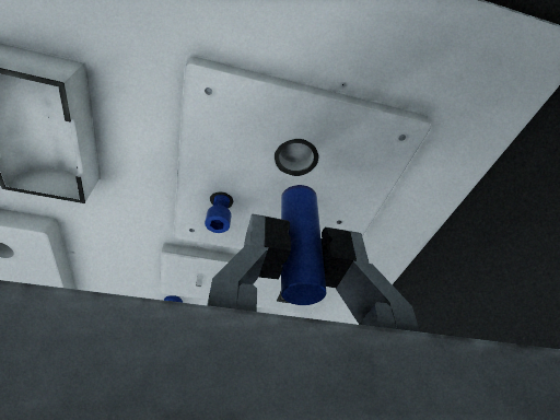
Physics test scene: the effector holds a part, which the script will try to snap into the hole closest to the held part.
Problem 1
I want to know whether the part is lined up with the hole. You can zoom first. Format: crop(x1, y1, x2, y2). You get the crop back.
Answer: crop(190, 100, 400, 310)
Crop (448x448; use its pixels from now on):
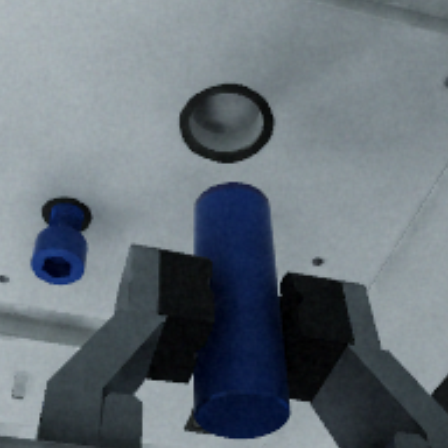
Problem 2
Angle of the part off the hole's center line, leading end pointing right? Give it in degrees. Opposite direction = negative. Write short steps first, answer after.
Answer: Leading end at (231,208)
30 mm back along its center line: (237,322)
If it were straight, that would be at (236,317)
The difference has a component of 0.0 px right
At about 5.42 px/mm, that's 0.0 / 5.42 = 0.0 mm
Its rear end leans asin(0.0 / 30) = 0° that way
Answer: 0
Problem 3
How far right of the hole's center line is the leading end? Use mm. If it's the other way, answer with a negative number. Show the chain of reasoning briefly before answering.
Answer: Leading end at (231,208), hole at (226,124)
Gap along the axis ≈ 23.4 mm
Pushed straight in, it lands at (228,141)
Its miss has a component of 1.8 px right
Scale that way ≈ 4.3 px/mm
Offset = 1.8 / 4.3 = 0.4 mm
Answer: 0.4
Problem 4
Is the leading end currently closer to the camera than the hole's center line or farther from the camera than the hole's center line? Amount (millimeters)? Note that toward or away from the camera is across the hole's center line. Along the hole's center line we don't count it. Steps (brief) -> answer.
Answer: Leading end at (231,208), hole at (226,124)
Gap along the axis ≈ 23.4 mm
Pushed straight in, it lands at (228,141)
Its miss has a component of 17.3 px farther from the camera
Scale that way ≈ 3.49 px/mm
Offset = 17.3 / 3.49 = 5.0 mm
Answer: Farther, 5.0 mm
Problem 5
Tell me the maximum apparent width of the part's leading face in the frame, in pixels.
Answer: 76 px
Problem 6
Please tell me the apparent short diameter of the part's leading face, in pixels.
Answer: 54 px
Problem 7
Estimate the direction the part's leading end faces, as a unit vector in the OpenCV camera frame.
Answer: [0.00, -0.73, 0.68]
